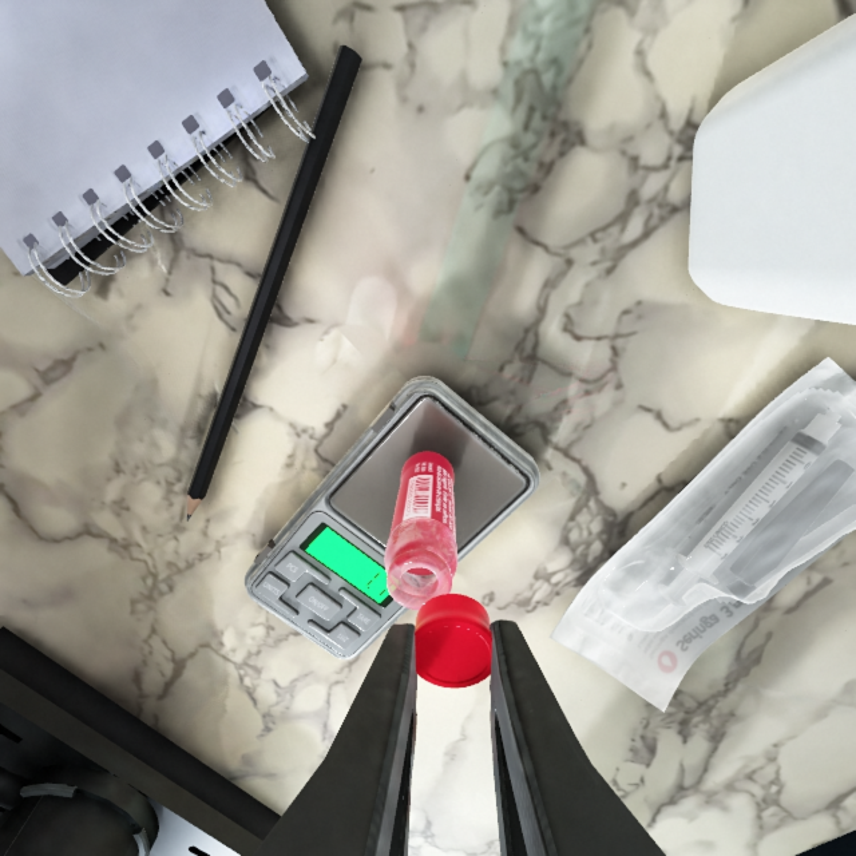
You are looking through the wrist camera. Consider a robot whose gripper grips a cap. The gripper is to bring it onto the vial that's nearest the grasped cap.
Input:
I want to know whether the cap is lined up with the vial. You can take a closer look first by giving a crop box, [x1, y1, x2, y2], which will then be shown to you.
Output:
[320, 520, 560, 760]
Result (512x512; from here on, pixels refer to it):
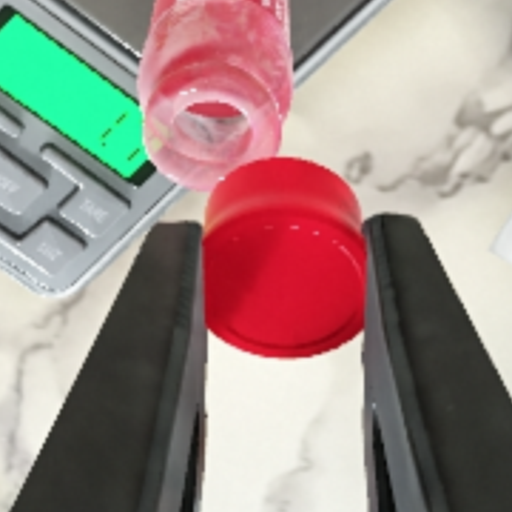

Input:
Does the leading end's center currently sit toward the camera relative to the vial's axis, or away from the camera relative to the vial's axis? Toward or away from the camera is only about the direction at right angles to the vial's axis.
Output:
away

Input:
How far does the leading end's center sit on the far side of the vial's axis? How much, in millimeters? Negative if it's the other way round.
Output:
1.6

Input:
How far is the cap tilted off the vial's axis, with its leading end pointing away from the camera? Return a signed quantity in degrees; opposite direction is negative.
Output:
-0.4
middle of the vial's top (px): [211, 139]
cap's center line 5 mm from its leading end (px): [283, 257]
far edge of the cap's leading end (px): [280, 280]
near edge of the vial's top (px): [212, 78]
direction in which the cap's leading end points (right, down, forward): [0.04, -0.35, 0.94]
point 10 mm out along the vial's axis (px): [206, 204]
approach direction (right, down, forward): [0.03, -0.34, 0.94]
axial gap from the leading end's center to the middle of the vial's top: 9.9 mm
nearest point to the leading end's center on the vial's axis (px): [206, 203]
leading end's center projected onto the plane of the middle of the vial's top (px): [281, 153]
